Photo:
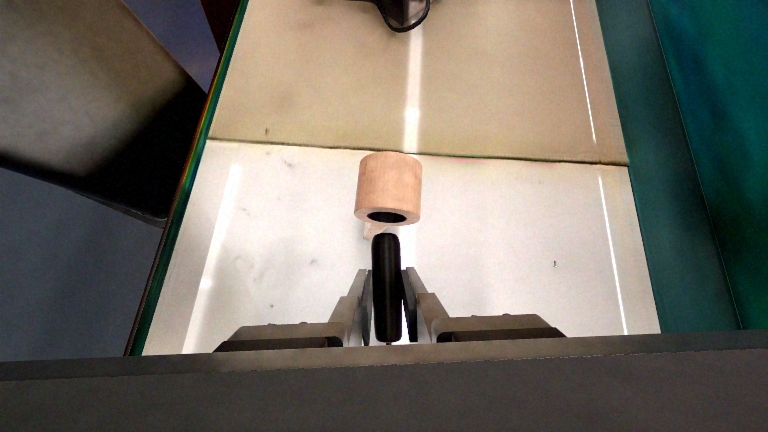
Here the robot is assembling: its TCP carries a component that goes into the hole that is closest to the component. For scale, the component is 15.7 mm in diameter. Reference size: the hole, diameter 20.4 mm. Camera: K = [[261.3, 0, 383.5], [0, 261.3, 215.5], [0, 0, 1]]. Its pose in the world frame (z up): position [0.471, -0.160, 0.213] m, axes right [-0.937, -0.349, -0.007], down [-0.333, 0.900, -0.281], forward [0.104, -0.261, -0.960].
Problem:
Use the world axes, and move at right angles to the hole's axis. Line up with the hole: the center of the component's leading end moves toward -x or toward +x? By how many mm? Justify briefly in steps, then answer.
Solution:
Move to the right ≈ 0.1 mm, along [-0.96, -0.27, -0.02]
Move away from the viewer ≈ 0.1 mm, along [0.02, 0.01, -1.00]
x: 0.1 × -0.96 + 0.1 × 0.02 = -0.1 mm
So: -x, 0.1 mm
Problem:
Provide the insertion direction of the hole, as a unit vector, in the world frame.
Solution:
[0.27, -0.96, 0.00]
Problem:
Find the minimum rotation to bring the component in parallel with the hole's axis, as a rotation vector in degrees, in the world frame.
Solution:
[1, 0, -6]
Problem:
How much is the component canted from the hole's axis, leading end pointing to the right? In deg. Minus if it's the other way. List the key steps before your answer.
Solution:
Leading end at [385, 234]
50 mm back along its center line: [388, 333]
If it were straight, that would be at [377, 333]
The difference has a component of 11.2 px to the right
At about 2.03 px/mm, that's 11.2 / 2.03 = 5.5 mm
Its tail end leans asin(5.5 / 50) = 6° that way, so its leading end points to the left
So: -6
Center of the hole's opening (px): [386, 217]
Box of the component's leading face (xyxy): [373, 231, 397, 236]
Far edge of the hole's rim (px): [386, 222]
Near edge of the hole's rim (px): [387, 212]
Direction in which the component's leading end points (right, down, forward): [-0.03, -0.96, 0.27]
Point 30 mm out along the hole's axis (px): [382, 272]
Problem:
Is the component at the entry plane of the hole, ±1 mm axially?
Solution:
No
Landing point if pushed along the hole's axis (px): [386, 217]
